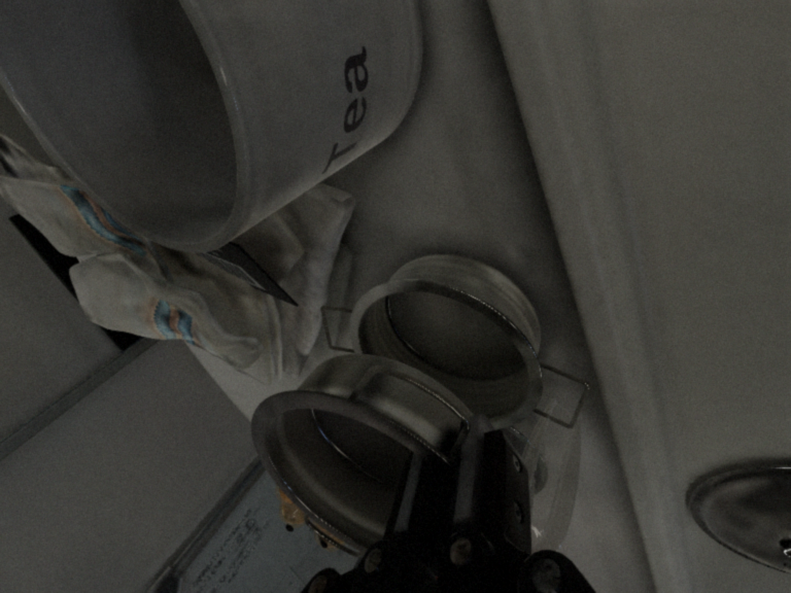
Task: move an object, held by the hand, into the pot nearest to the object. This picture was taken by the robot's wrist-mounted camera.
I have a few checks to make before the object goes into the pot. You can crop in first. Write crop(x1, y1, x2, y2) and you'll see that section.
crop(290, 180, 650, 540)
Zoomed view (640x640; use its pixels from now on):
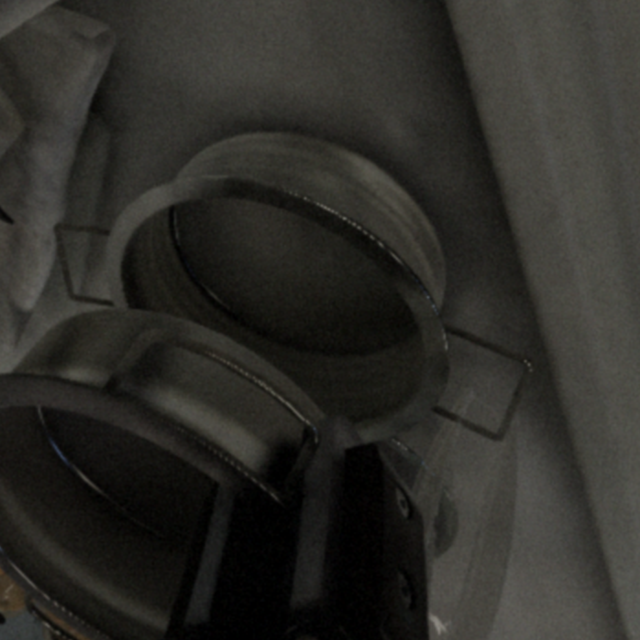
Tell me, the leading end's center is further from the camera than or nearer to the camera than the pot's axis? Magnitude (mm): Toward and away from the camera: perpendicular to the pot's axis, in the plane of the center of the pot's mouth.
Further, 4 mm
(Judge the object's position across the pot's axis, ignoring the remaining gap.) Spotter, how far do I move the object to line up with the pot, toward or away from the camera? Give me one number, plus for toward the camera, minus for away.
+4 mm
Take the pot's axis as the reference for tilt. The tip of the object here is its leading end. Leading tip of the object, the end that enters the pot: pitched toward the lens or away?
Away
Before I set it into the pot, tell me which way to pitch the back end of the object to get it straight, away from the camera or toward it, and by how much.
Away from the camera by 6°
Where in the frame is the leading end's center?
(182, 444)
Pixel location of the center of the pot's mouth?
(259, 328)
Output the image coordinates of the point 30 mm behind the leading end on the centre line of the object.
(123, 557)
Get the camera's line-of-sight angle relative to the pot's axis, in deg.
52°
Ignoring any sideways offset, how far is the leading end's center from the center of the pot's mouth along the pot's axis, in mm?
39 mm
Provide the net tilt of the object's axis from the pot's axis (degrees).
6°
